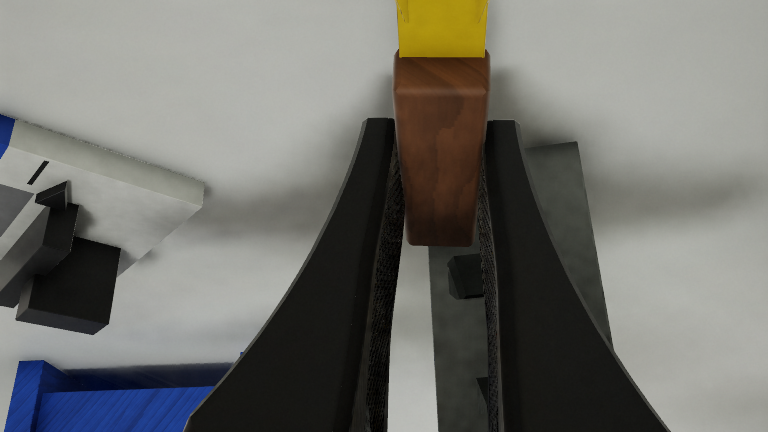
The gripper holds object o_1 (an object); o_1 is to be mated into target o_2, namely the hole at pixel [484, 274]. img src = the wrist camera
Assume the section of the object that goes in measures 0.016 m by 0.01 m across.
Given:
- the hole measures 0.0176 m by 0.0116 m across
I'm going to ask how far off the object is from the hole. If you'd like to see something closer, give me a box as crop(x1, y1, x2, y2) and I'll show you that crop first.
crop(290, 60, 570, 340)
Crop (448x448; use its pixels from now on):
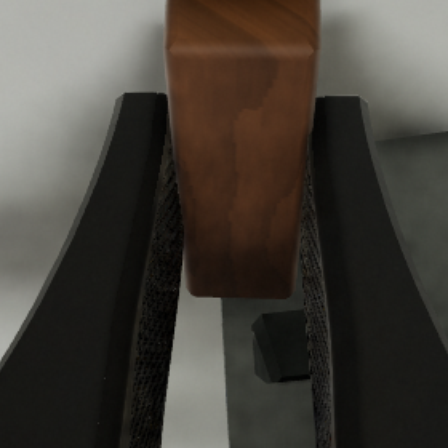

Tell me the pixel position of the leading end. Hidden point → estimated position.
(240, 271)

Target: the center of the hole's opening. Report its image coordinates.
(310, 343)

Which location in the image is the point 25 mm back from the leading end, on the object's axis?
(241, 189)

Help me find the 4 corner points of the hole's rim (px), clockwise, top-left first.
(250, 315), (365, 302), (373, 373), (255, 384)

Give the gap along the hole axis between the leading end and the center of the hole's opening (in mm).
10.5

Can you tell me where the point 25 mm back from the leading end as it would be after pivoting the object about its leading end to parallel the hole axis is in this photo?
(212, 187)

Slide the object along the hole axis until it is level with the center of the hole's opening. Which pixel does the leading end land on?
(250, 300)

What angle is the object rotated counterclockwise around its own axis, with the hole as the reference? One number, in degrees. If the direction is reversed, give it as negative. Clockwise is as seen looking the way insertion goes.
-5

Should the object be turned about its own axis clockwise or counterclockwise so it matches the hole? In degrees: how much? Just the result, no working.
5 degrees counterclockwise

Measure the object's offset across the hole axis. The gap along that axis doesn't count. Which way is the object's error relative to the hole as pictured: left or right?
Left

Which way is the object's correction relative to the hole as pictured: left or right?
Right

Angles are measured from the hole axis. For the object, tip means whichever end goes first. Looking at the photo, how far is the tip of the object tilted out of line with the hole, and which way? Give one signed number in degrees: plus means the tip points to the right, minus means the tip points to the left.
-8°

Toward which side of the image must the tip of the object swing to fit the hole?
Right

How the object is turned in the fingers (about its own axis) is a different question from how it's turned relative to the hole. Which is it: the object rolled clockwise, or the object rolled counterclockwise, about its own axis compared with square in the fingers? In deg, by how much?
0 degrees

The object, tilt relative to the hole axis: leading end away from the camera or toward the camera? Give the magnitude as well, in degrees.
3 degrees away

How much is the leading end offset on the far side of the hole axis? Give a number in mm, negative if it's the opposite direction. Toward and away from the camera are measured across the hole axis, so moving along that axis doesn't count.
9.7

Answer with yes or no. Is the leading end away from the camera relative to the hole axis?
Yes
